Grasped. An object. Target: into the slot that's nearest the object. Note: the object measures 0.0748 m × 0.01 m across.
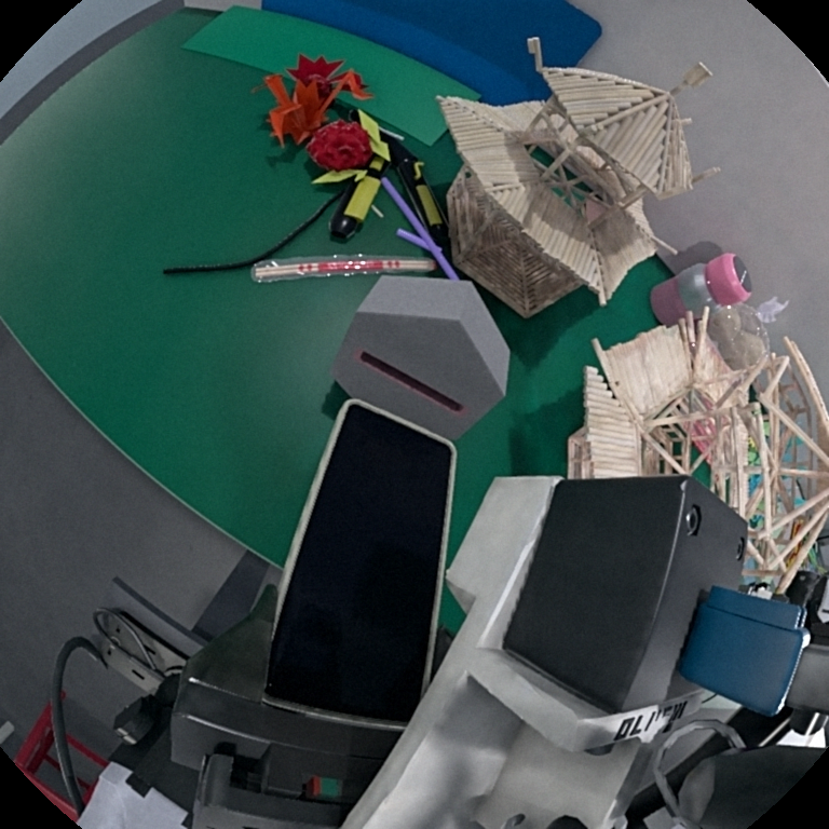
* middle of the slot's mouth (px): (411, 383)
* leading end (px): (401, 423)
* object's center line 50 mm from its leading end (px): (385, 495)
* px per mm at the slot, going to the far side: 1.1
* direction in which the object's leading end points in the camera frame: [0.15, -0.73, 0.67]
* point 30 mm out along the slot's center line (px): (398, 417)
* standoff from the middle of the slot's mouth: 30.3 mm
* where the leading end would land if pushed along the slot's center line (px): (414, 389)
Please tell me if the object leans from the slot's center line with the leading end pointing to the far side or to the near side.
far side
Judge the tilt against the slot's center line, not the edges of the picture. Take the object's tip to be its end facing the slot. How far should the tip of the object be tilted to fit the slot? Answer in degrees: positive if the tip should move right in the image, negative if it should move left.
+6°
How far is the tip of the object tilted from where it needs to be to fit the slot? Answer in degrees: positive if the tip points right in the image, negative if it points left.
-6°
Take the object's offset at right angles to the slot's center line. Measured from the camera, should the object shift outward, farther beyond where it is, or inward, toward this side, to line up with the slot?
Inward
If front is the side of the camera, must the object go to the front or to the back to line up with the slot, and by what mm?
To the front, 4.2 mm.
